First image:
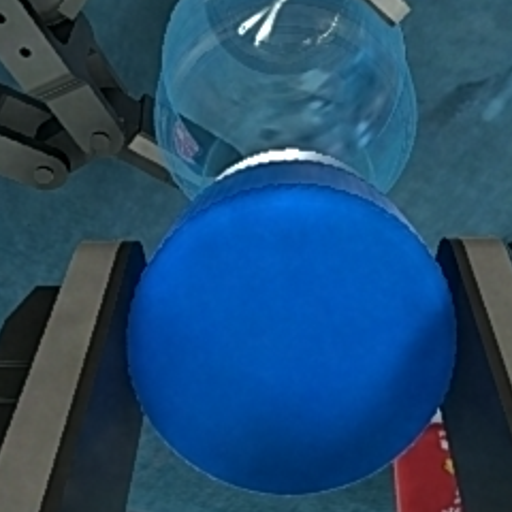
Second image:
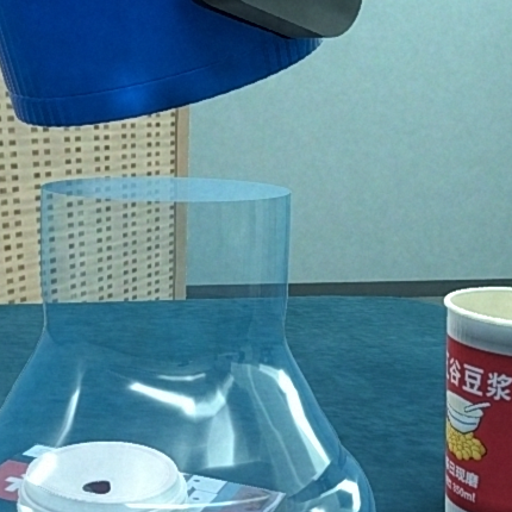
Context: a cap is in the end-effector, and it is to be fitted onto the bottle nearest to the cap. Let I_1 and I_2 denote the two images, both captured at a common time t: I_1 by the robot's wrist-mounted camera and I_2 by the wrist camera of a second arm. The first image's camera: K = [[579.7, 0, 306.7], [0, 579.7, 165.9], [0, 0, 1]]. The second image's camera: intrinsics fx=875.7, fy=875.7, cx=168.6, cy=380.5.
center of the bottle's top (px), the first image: (290, 235)
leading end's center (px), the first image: (291, 289)
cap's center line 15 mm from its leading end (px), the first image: (293, 332)
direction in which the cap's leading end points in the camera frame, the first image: [-0.05, -0.16, 0.99]
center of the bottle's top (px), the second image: (166, 186)
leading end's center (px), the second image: (167, 72)
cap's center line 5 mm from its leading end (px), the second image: (157, 32)
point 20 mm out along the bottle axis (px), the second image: (168, 26)
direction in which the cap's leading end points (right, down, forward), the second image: [0.24, 0.83, 0.50]
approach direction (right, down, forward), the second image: [-0.01, 0.95, 0.32]
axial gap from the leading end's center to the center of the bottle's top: 0.0145 m
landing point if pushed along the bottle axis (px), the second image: (165, 186)
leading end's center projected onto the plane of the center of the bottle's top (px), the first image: (289, 234)
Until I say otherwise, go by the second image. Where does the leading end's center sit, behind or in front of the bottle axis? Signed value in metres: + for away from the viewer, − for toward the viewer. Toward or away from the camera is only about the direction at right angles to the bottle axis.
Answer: -0.0003
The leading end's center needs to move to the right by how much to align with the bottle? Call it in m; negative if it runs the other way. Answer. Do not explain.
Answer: +0.0001
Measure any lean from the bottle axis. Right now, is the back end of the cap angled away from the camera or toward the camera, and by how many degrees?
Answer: Toward the camera, 12.5 degrees
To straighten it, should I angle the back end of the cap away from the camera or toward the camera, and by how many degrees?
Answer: Away from the camera, 12.5 degrees
